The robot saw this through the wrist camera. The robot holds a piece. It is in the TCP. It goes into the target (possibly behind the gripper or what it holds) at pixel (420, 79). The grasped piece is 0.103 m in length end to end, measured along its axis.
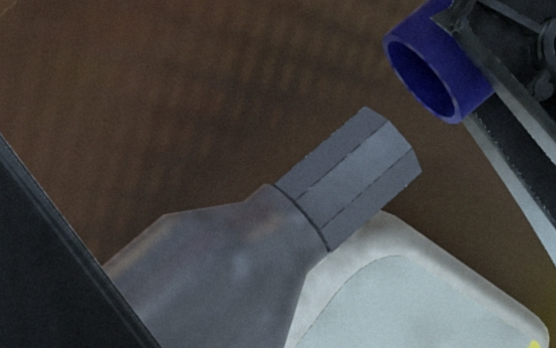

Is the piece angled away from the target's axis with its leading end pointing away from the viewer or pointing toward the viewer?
away
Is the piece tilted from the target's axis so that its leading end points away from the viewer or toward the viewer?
away
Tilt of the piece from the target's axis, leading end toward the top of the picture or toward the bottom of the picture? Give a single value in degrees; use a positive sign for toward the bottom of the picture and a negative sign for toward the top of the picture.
-1
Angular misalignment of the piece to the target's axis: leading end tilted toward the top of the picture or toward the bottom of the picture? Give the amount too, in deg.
up, 1°
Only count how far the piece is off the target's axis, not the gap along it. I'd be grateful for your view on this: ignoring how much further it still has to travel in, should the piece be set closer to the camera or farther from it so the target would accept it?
farther
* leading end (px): (389, 141)
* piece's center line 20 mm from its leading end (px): (290, 228)
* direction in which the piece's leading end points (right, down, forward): [0.74, -0.61, 0.28]
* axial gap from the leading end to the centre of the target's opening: 11 mm
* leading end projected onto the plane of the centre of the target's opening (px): (443, 96)
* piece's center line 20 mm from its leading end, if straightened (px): (287, 226)
